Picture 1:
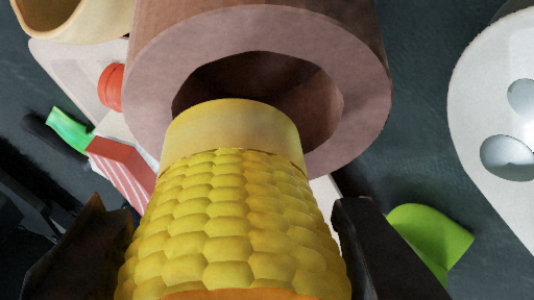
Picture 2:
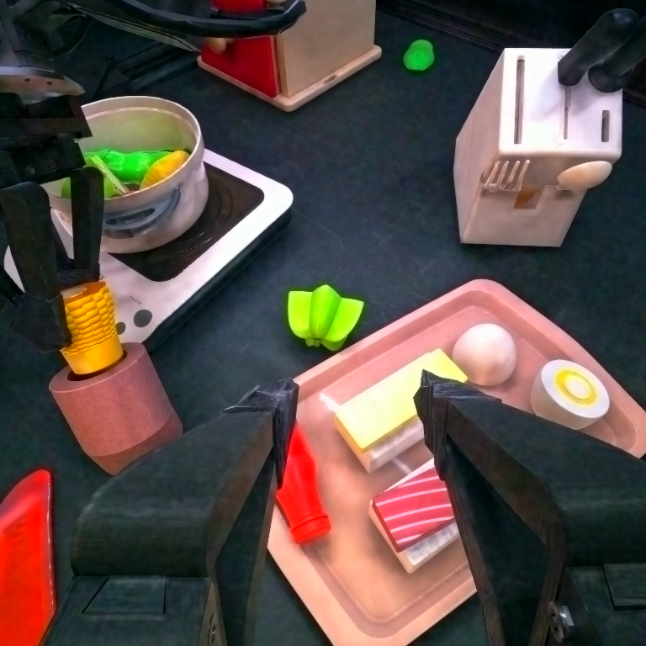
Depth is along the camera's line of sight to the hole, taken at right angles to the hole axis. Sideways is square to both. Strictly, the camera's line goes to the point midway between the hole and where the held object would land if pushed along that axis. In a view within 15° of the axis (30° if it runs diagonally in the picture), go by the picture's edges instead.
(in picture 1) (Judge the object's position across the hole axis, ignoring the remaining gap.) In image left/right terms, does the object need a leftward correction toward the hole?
No

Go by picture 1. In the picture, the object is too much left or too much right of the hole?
Too much left

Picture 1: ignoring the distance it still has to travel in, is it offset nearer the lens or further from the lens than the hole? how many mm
further from the lens, 4.1 mm
